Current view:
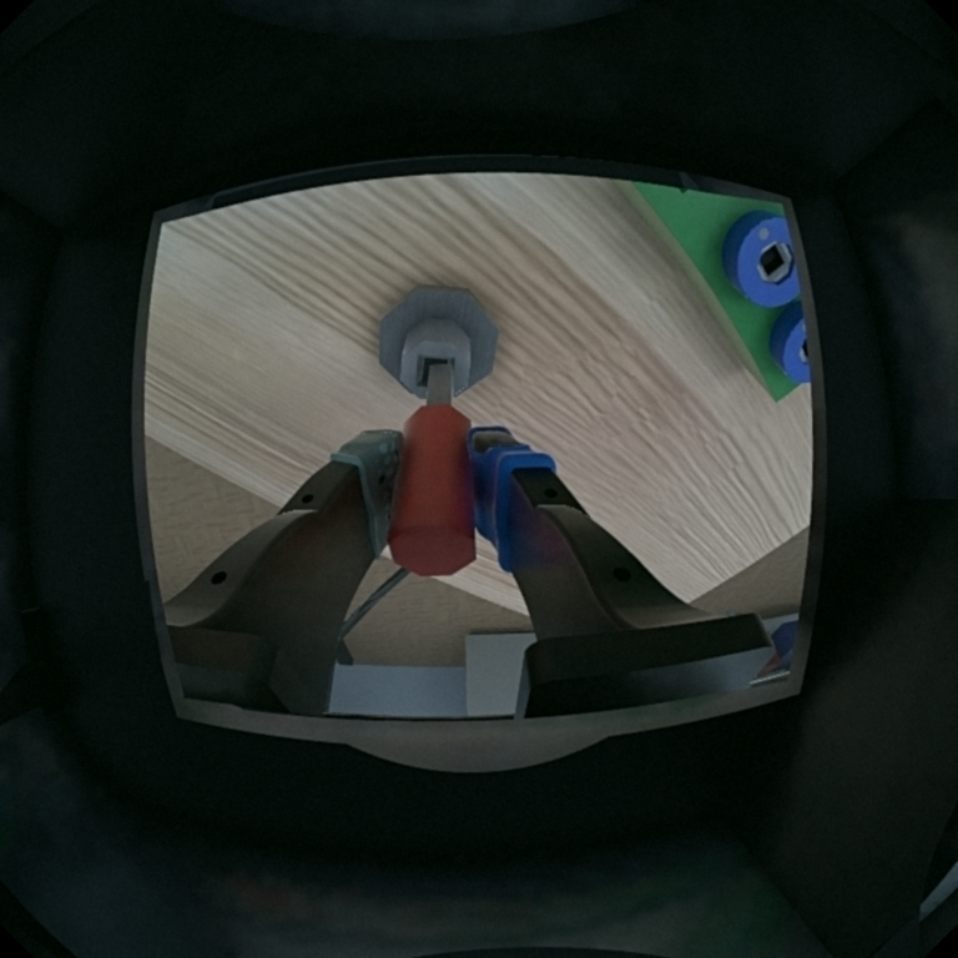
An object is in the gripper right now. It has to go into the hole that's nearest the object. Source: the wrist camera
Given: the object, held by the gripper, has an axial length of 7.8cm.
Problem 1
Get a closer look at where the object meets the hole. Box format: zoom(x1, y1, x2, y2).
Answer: zoom(380, 280, 510, 410)
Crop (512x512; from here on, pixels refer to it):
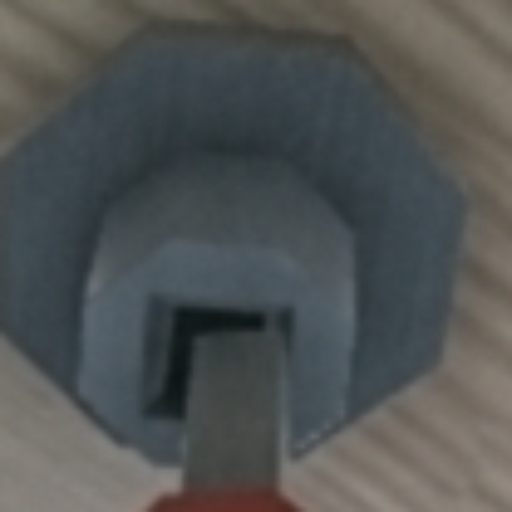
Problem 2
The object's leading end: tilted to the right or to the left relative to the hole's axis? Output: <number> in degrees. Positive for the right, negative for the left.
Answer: 0
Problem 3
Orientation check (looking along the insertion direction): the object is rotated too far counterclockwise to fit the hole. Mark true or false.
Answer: True
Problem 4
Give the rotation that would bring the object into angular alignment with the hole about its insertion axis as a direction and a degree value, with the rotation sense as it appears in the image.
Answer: clockwise 9 deg
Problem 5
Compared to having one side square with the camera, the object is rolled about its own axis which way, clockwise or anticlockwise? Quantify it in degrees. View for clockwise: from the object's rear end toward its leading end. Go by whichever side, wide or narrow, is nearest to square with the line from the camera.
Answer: 7° anticlockwise
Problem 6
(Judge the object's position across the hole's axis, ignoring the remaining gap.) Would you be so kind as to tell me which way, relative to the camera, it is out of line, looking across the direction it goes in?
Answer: Toward the camera
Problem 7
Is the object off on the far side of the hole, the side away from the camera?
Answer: No
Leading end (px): (243, 360)
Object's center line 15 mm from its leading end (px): (237, 450)
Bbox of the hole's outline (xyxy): [144, 298, 289, 424]
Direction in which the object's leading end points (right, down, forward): [-0.04, -0.69, 0.73]
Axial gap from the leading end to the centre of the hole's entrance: 2.0 mm
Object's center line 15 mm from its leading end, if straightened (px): (236, 450)
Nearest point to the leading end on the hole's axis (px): (214, 373)
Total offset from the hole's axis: 2.9 mm
